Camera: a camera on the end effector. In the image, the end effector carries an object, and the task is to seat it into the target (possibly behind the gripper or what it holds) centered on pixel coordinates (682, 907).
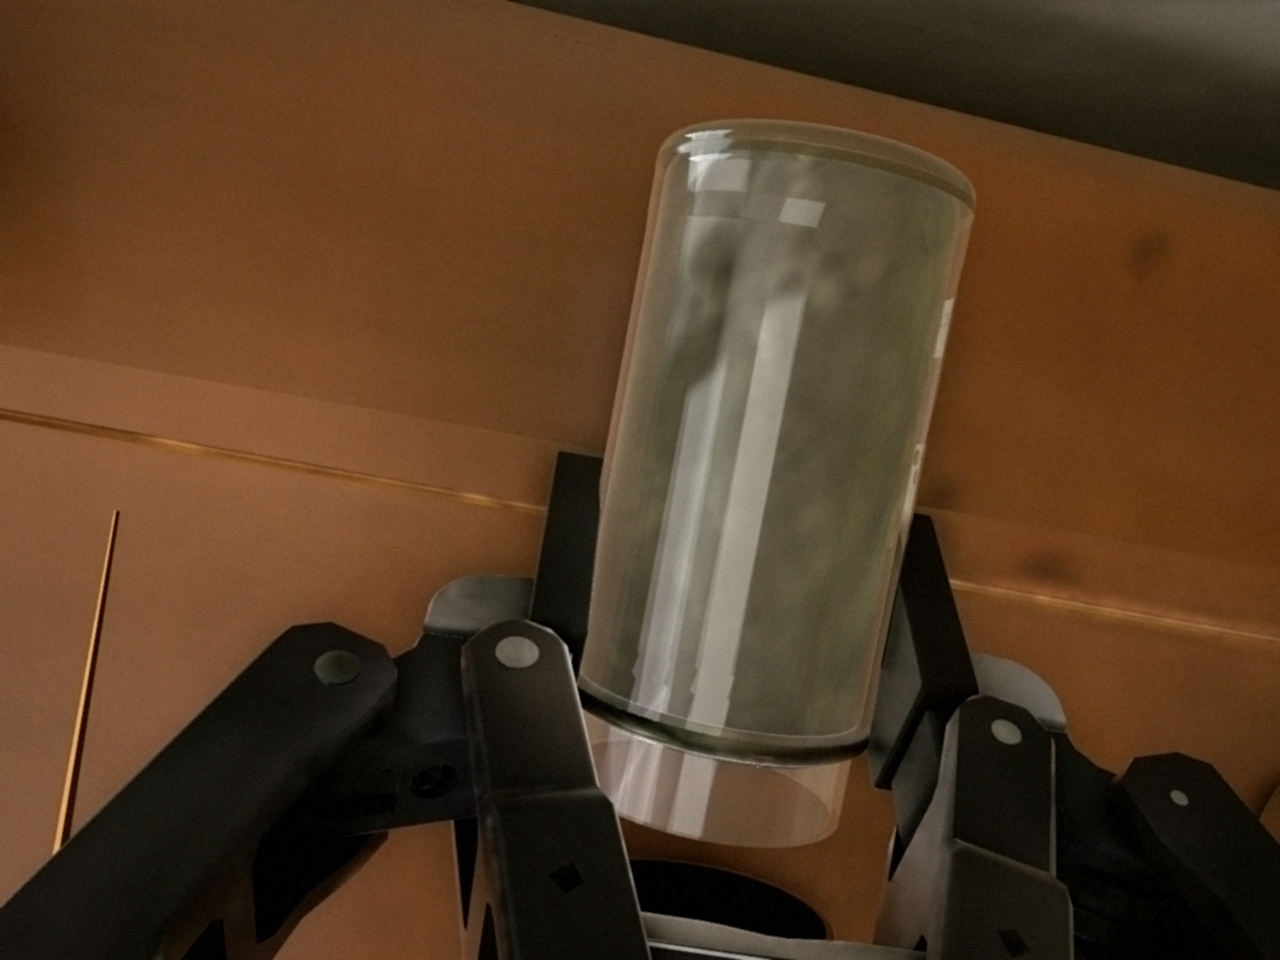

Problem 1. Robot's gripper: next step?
Tilt the object's tail end 4.3° left and 5.0° away from the camera, pivoting on its leading end. Shift the object 6.7 mm away from the camera. Then slide it straight in.
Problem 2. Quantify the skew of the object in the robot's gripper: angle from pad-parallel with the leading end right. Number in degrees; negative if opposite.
-0.8
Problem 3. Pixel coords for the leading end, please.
(698,786)
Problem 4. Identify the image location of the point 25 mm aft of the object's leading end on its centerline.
(731,614)
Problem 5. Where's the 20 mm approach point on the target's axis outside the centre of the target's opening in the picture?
(698,771)
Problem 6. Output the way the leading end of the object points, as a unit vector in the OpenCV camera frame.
[-0.18, 0.98, 0.06]
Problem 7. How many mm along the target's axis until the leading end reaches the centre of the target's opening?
19.5 mm
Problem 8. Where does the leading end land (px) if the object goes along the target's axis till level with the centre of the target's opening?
(682,924)
